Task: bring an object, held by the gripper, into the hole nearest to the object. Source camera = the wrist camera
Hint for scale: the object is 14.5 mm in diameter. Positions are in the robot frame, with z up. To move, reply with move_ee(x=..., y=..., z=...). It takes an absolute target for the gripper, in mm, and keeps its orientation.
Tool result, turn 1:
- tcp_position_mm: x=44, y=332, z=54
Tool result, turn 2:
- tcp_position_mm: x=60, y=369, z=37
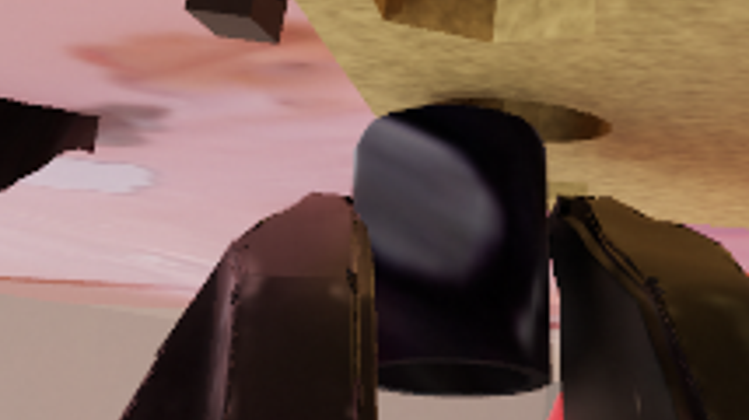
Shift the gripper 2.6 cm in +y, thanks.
move_ee(x=60, y=395, z=37)
